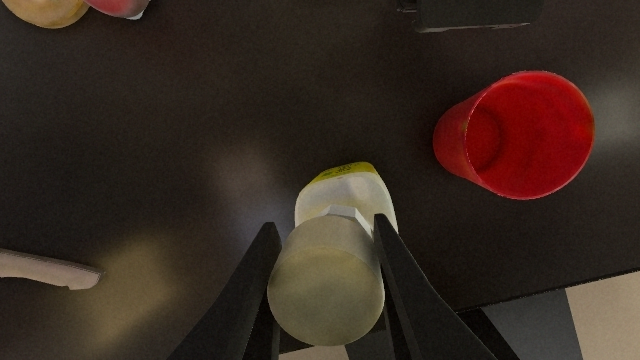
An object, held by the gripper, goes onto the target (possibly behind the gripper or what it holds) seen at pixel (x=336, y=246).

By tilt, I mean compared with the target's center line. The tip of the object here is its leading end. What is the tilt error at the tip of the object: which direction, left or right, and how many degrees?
Left, 3°

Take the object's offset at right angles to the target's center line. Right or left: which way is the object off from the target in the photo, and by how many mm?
Left, 2 mm

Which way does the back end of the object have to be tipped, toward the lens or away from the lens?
Toward the lens

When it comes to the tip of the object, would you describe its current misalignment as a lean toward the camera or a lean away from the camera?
Toward
